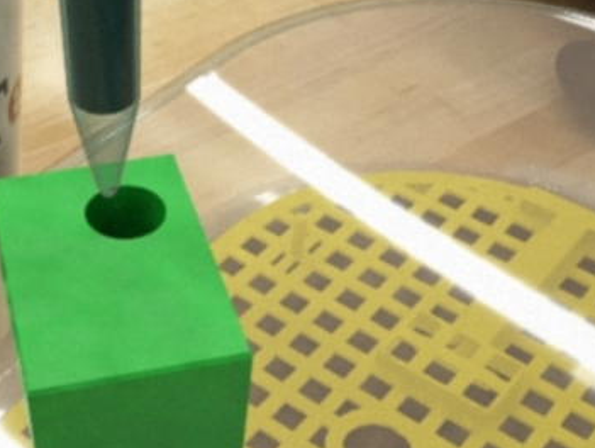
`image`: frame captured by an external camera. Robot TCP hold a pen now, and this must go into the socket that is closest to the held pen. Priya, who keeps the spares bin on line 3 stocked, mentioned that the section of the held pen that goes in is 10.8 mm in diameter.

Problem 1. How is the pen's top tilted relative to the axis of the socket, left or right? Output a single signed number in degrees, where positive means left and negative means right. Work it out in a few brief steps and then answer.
Leading end at (108, 193)
20 mm back along its center line: (103, 84)
If it were straight, that would be at (103, 84)
The difference has a component of 0.6 px right
At about 6.97 px/mm, that's 0.6 / 6.97 = 0.1 mm
Its top leans asin(0.1 / 20) = 0° that way
Final answer: 0

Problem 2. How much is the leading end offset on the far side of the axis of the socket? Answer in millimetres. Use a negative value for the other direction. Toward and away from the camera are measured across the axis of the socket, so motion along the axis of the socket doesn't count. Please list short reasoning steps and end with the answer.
Leading end at (108, 193), socket at (125, 211)
Gap along the axis ≈ 6.5 mm
Pushed straight in, it lands at (109, 224)
Its miss has a component of 11.7 px towards the camera
Scale that way ≈ 4.04 px/mm
Offset = 11.7 / 4.04 = 2.9 mm
Final answer: -2.9

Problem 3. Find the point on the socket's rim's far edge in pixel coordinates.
(124, 185)

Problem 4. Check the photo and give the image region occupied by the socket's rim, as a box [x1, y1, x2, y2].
[84, 185, 166, 239]

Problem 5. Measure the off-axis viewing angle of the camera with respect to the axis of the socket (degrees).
49 degrees

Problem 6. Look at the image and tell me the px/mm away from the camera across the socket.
4.0

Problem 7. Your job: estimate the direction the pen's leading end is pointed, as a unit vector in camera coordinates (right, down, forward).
[0.00, 0.67, 0.74]

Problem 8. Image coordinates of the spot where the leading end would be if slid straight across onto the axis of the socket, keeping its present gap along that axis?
(124, 180)
